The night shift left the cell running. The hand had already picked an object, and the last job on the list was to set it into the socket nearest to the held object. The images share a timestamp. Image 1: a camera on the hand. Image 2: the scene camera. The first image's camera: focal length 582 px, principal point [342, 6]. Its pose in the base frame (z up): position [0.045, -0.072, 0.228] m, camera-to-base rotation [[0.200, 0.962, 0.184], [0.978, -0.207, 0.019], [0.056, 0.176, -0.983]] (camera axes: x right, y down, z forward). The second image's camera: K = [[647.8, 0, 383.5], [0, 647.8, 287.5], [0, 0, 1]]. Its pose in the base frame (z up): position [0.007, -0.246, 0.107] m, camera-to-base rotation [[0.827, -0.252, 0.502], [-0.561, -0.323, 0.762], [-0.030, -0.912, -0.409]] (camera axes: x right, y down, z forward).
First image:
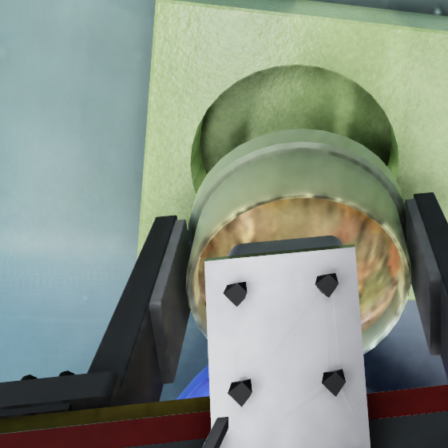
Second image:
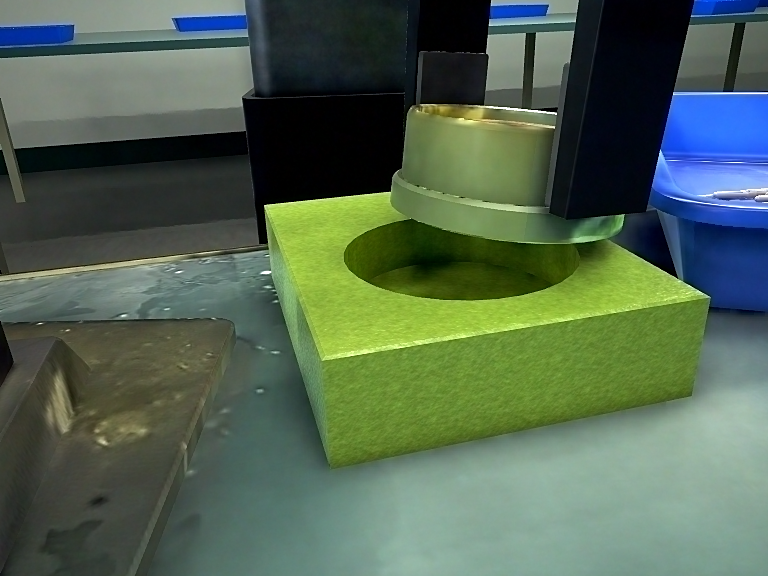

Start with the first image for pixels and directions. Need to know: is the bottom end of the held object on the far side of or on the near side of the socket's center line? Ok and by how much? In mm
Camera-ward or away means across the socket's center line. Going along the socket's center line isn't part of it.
16.5 mm to the far side
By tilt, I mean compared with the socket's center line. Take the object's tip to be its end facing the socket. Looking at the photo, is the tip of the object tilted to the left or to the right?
To the left.
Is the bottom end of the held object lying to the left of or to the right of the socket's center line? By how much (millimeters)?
2.2 mm right
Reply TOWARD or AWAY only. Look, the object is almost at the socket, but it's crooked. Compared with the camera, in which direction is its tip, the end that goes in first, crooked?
TOWARD
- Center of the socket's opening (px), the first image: [295, 164]
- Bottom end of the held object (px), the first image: [299, 221]
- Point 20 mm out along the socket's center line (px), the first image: [294, 192]
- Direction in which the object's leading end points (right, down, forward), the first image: [-0.08, -0.30, 0.95]
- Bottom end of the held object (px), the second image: [502, 213]
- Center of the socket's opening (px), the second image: [459, 250]
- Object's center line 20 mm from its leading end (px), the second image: [511, 152]
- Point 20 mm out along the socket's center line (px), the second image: [460, 190]
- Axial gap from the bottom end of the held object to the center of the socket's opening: 9.6 mm
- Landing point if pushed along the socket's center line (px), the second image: [501, 241]
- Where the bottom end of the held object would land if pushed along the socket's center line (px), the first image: [300, 207]
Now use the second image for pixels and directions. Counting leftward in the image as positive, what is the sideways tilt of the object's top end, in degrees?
-5°
